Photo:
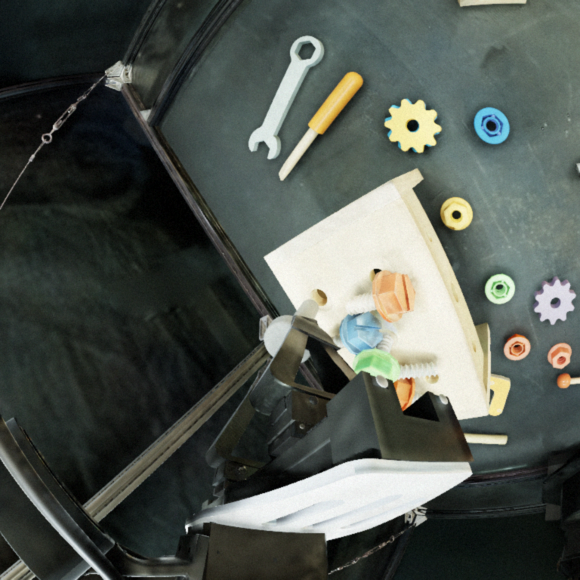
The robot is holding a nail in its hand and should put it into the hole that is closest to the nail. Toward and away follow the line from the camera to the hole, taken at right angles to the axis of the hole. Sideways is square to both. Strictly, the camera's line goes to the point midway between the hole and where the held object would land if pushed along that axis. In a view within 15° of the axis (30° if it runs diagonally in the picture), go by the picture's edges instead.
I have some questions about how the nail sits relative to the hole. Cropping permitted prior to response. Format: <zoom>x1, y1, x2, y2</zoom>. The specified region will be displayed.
<zoom>270, 260, 370, 360</zoom>
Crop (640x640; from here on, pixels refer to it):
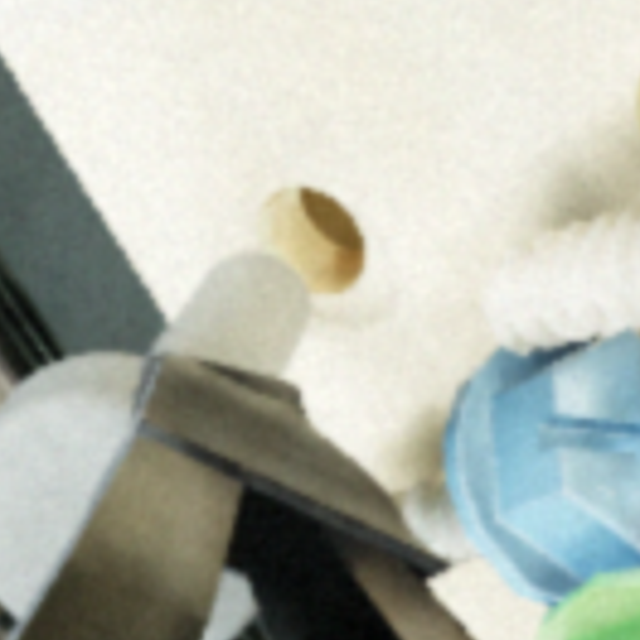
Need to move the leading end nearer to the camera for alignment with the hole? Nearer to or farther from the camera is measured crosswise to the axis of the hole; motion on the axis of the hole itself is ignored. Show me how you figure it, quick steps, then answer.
Leading end at (257, 301), hole at (310, 241)
Gap along the axis ≈ 10.7 mm
Pushed straight in, it lands at (297, 260)
Its miss has a component of 23.4 px further from the camera
Scale that way ≈ 5.99 px/mm
Offset = 23.4 / 5.99 = 3.9 mm
=> yes
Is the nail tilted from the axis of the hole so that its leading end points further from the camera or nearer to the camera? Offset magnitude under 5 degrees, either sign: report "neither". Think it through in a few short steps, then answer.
Leading end at (257, 301)
10 mm back along its center line: (234, 338)
If it were straight, that would be at (217, 342)
The difference has a component of 13.0 px nearer to the camera
At about 6.03 px/mm, that's 13.0 / 6.03 = 2.2 mm
Its rear end leans asin(2.2 / 10) = 13° that way, so its leading end points further from the camera
=> further
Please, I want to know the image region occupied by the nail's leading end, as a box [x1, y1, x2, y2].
[202, 249, 312, 351]
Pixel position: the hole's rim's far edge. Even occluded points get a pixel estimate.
(278, 274)
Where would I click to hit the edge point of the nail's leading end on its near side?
(291, 264)
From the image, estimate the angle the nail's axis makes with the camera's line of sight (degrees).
31
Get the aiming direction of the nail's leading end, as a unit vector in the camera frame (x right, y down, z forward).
[0.33, -0.38, 0.86]
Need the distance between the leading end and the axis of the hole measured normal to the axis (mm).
3.9
